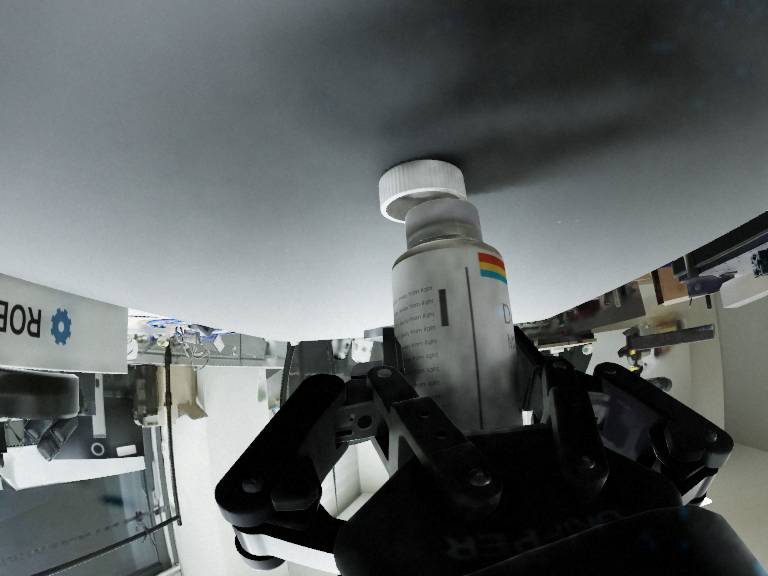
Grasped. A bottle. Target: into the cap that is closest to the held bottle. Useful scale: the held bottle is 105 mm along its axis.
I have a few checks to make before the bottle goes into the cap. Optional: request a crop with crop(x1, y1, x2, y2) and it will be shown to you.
crop(240, 180, 580, 520)
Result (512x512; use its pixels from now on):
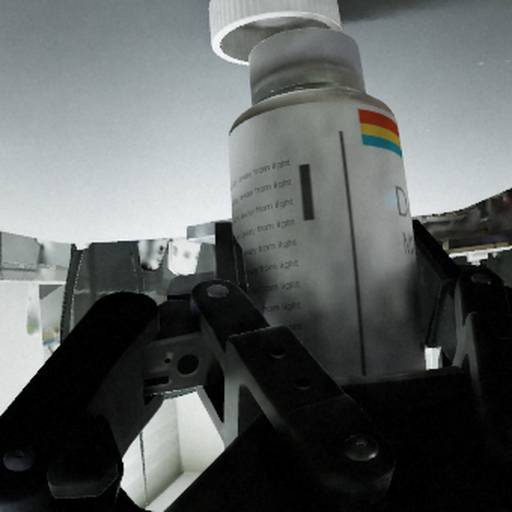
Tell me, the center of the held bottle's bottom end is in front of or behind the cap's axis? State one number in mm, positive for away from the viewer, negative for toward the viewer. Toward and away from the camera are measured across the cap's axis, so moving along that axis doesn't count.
7.1
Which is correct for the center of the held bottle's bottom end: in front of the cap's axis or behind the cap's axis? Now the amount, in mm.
Behind, 7.1 mm
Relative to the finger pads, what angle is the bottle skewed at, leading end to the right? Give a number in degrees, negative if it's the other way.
-2
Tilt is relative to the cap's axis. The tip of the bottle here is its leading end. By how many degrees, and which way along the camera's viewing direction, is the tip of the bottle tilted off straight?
7° away from the camera
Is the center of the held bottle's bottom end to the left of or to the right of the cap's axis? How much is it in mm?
Right, 7.6 mm
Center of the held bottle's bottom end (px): (303, 57)
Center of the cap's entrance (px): (277, 41)
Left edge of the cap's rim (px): (219, 48)
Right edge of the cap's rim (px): (334, 35)
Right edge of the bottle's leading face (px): (358, 52)
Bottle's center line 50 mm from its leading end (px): (320, 213)
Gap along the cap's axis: 3.2 mm
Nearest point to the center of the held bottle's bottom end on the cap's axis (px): (278, 51)
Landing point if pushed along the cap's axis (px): (302, 48)
